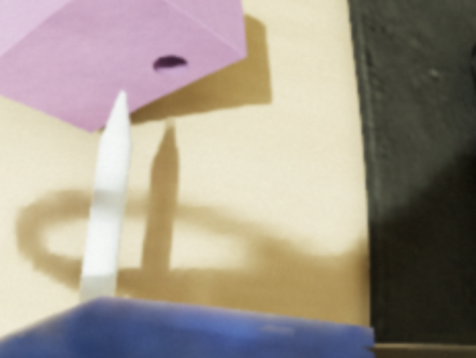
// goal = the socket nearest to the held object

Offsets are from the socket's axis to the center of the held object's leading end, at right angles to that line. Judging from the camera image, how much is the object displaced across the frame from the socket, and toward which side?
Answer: 13.6 mm toward the left
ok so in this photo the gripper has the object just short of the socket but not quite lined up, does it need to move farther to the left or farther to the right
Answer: farther to the right
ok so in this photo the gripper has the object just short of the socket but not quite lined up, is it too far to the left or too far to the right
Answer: too far to the left
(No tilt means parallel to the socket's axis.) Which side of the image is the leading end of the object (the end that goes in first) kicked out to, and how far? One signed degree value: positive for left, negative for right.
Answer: -4°
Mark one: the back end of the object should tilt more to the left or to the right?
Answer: right
